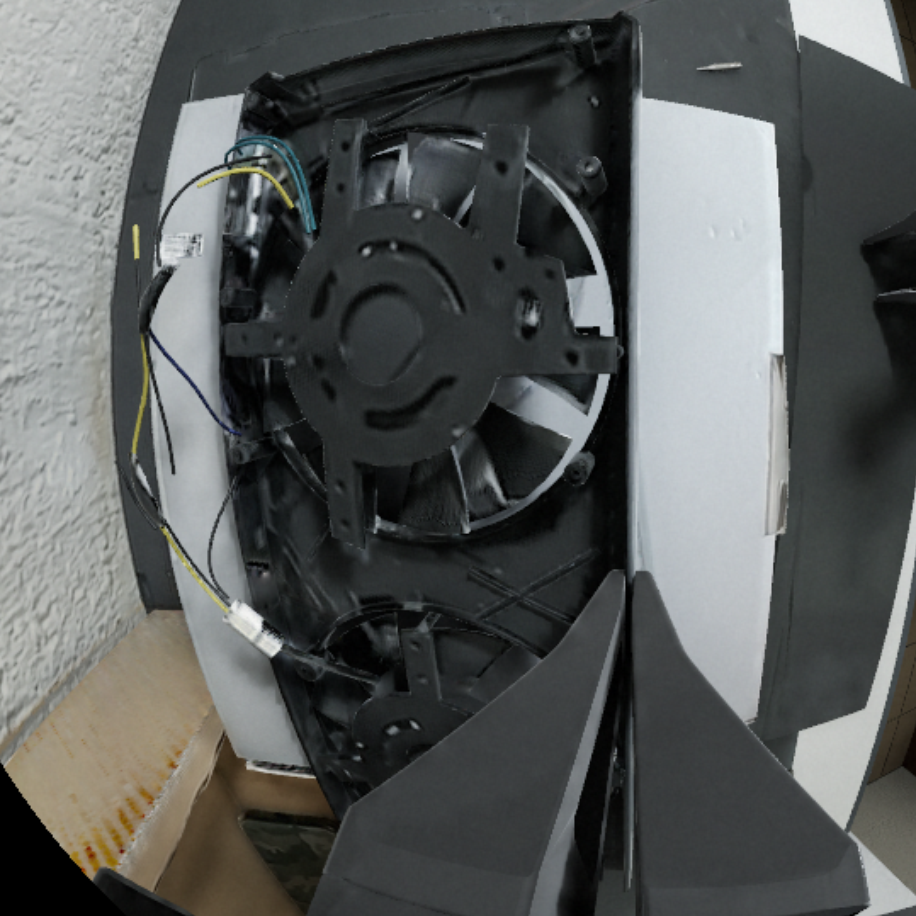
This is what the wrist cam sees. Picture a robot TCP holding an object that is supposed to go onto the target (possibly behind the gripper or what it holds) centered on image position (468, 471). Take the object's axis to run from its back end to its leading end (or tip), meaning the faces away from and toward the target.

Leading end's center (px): [420, 559]

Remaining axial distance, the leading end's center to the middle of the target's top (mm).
Hard to tell when looking along the axis: roughly 17 to 32 mm. A side view would help.
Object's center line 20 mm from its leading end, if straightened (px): [412, 595]
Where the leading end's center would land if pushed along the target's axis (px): [428, 528]

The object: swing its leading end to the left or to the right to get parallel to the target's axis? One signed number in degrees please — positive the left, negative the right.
19

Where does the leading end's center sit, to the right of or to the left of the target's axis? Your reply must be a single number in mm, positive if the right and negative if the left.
-8.0

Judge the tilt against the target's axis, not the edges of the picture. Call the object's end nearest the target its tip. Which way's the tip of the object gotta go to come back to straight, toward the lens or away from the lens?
Away

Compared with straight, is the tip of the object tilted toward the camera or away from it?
The tip is tilted 7° toward the camera.

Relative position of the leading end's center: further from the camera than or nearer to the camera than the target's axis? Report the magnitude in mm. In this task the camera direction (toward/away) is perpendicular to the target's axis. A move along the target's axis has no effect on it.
19.2 mm further

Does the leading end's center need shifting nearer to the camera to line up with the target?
Yes
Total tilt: 20 degrees
